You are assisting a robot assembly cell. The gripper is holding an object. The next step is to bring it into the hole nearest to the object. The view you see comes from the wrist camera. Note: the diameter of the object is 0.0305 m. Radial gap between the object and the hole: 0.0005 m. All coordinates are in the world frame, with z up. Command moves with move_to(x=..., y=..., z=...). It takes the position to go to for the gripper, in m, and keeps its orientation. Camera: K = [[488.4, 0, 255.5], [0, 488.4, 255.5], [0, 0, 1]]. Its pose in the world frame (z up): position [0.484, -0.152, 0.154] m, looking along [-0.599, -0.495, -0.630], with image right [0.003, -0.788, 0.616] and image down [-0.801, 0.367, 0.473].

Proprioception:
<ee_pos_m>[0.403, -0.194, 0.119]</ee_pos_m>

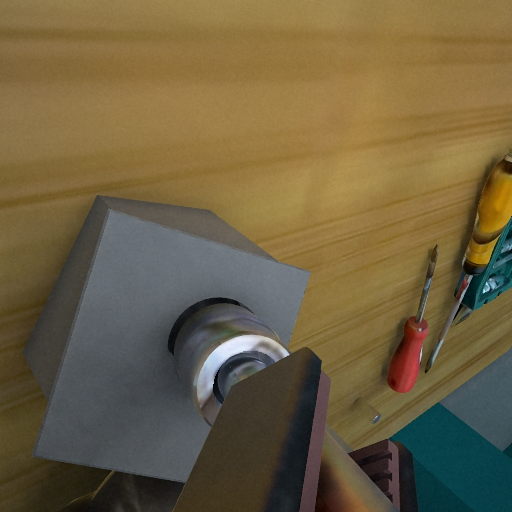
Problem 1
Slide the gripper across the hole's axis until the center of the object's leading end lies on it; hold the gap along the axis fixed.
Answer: move_to(x=0.404, y=-0.193, z=0.118)
